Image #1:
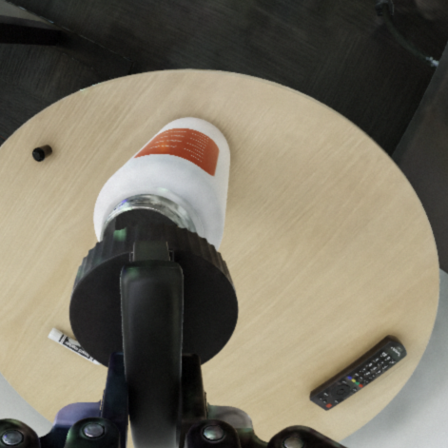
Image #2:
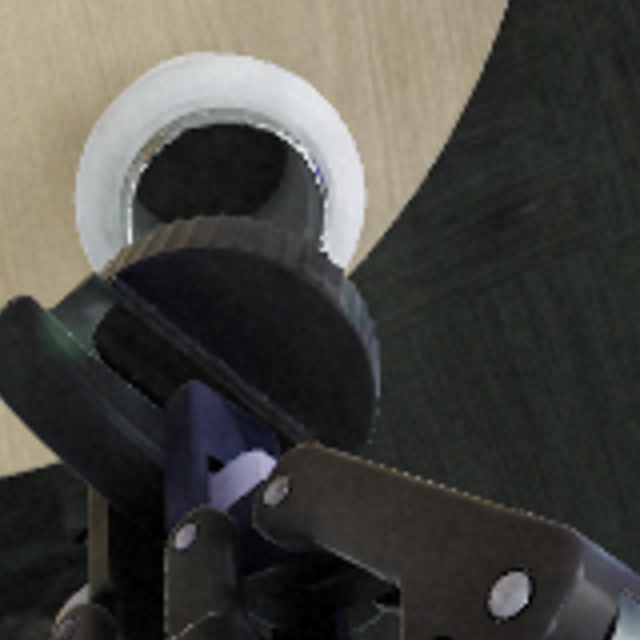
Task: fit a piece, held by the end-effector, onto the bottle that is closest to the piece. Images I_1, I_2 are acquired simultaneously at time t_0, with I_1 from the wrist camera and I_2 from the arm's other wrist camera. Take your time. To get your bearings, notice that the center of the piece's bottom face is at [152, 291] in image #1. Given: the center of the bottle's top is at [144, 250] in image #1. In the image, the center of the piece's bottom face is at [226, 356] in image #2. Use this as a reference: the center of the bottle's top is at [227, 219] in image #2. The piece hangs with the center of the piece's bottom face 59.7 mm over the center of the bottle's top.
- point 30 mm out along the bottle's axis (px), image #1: [130, 275]
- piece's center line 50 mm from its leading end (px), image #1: [153, 374]
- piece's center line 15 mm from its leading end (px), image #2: [218, 386]
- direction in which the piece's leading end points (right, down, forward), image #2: [0.10, -0.19, 0.98]
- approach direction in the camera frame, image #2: [-0.06, -0.03, 1.00]
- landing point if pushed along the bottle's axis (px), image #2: [214, 297]
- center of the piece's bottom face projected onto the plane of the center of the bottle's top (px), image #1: [175, 234]
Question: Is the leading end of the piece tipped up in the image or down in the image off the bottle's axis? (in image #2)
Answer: up
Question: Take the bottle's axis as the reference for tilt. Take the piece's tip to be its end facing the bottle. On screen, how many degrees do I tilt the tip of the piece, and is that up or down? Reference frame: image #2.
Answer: 10°, down
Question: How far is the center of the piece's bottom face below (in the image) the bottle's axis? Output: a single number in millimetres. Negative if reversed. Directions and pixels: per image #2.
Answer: 22.3
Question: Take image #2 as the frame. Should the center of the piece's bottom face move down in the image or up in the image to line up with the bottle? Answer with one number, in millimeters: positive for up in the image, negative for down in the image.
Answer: 22.3
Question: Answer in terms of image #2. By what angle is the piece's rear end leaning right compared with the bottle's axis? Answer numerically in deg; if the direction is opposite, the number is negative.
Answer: -9
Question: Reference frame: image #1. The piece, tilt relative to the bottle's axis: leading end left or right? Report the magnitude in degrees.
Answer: left, 13°
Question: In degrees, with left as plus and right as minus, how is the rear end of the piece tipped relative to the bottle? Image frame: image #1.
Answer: -13°
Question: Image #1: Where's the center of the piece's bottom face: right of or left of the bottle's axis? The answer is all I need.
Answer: right
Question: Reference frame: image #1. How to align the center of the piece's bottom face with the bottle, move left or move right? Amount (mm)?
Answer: left, 13.1 mm
